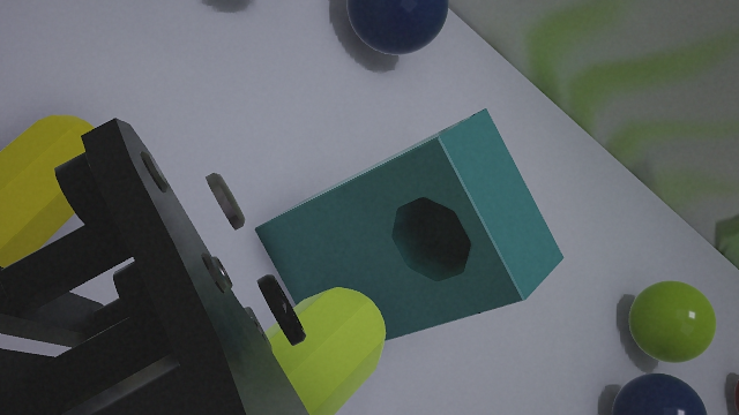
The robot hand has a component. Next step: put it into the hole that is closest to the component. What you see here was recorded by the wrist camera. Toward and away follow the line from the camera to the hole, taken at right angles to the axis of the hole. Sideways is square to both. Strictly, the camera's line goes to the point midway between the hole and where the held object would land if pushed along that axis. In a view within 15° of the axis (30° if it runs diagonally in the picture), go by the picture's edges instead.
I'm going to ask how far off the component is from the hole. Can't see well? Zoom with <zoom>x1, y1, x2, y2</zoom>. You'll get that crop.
<zoom>220, 75, 560, 415</zoom>
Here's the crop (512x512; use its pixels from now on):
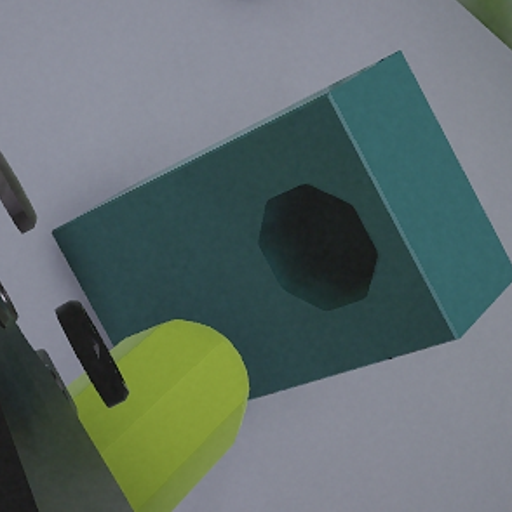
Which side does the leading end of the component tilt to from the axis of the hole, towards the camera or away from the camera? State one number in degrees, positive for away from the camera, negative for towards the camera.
3.5
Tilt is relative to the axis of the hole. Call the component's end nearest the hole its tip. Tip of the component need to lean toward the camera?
Yes
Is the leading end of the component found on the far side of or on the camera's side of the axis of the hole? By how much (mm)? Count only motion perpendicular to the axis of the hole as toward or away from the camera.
5.7 mm to the far side
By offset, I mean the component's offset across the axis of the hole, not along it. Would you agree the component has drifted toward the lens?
No
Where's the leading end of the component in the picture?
[203, 367]
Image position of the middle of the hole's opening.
[316, 248]
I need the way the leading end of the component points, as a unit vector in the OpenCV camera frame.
[0.49, -0.36, 0.79]
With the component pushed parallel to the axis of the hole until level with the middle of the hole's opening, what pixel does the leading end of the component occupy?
[307, 283]
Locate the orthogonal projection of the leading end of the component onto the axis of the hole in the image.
[211, 329]
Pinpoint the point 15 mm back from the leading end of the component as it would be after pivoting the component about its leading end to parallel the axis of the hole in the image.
[137, 421]
